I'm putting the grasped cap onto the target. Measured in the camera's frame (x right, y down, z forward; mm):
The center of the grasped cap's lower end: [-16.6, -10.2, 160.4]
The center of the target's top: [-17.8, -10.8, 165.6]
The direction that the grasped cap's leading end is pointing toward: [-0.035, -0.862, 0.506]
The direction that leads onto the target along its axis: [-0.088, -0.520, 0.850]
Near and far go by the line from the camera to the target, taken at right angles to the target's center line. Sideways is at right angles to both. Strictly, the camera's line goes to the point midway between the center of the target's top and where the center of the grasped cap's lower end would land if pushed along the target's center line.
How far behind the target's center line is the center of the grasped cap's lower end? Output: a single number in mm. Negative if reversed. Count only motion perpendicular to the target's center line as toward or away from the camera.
-2.2
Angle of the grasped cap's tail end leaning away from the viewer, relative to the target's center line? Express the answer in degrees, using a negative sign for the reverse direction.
28
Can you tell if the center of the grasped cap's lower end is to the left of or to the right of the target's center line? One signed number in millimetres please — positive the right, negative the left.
0.7
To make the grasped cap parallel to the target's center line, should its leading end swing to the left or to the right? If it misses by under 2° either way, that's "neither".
neither
